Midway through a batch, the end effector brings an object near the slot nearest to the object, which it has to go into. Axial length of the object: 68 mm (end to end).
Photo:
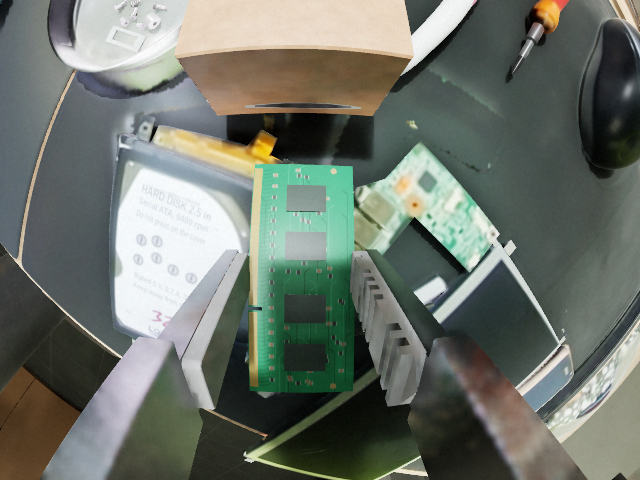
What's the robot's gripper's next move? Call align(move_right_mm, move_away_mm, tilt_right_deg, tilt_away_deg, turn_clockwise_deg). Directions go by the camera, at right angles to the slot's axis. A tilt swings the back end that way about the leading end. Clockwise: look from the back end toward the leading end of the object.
align(-0.4, -0.4, 1, 12, 0)

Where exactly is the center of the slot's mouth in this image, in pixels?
[303, 105]

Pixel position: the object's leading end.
[303, 165]

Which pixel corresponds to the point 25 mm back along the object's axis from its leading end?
[302, 246]

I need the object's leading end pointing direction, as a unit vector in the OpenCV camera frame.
[0.01, -0.99, 0.16]

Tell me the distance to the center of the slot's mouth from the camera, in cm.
9.4 cm

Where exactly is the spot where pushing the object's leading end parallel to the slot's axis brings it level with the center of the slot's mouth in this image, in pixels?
[304, 106]
